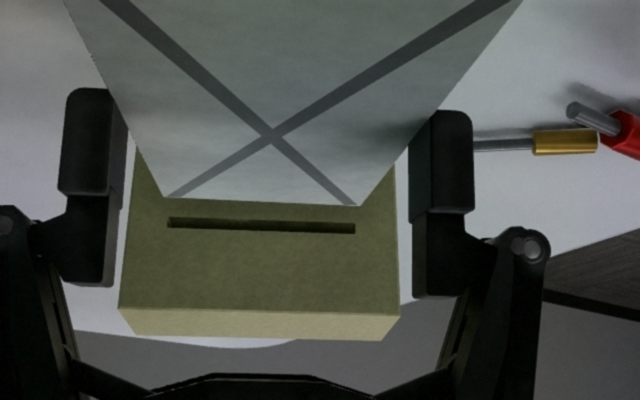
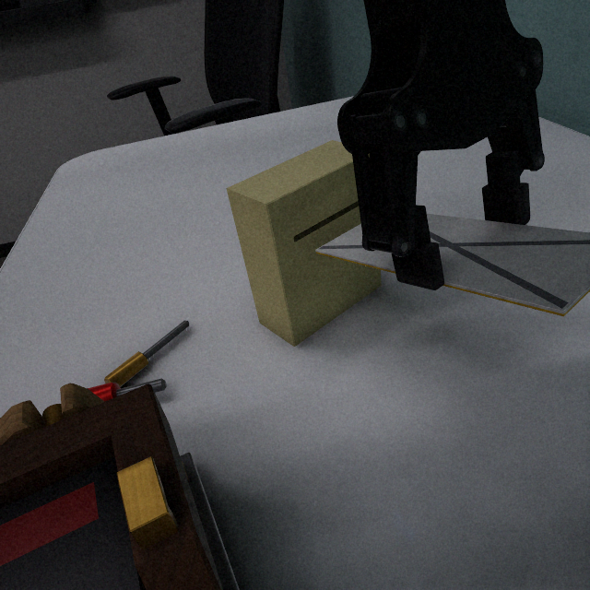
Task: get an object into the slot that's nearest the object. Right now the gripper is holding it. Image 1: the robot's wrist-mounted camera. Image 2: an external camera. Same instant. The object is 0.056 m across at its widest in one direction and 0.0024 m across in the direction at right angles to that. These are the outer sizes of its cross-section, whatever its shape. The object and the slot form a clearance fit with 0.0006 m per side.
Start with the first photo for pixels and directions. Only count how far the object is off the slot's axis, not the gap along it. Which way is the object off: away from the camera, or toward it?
away
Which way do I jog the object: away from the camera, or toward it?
toward
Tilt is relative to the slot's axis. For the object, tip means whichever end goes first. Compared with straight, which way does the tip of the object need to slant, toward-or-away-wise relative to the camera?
Toward the camera
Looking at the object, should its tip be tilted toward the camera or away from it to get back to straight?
toward
